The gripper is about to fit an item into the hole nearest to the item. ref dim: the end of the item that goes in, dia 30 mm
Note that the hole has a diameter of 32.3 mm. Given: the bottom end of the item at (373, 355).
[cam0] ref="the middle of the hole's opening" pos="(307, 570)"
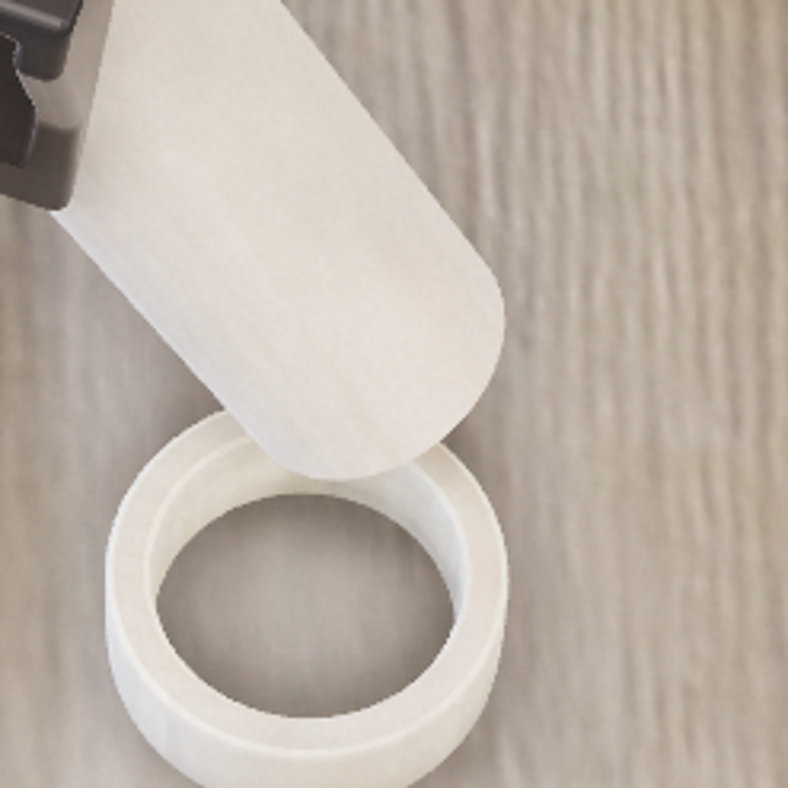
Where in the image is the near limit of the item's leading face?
(360, 478)
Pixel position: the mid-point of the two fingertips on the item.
(53, 46)
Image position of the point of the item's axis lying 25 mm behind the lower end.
(264, 225)
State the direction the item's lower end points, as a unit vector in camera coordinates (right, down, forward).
[0.40, 0.53, 0.75]
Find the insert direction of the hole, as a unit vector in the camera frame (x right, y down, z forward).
[-0.08, 0.49, 0.87]
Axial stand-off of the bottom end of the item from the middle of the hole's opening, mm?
13.8 mm
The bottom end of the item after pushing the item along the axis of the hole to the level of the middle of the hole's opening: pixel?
(368, 416)
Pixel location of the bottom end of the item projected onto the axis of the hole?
(310, 511)
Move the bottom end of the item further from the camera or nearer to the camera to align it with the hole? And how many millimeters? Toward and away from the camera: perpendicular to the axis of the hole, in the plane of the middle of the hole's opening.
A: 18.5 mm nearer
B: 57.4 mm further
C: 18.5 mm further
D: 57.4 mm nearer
A
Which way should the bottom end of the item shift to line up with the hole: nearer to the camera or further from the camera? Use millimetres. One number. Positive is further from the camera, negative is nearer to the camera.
-18.5
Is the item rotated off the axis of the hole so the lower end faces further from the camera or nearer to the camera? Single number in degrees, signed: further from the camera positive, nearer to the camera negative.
-5.3
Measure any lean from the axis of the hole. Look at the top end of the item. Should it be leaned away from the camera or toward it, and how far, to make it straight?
Toward the camera, 5.3 degrees
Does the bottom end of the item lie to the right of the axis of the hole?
Yes
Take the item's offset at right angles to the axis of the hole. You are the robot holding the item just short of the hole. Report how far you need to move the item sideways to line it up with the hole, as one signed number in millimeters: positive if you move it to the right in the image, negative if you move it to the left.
-5.4 mm
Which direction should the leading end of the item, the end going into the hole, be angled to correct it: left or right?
left
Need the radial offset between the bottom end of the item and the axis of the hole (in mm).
19.3
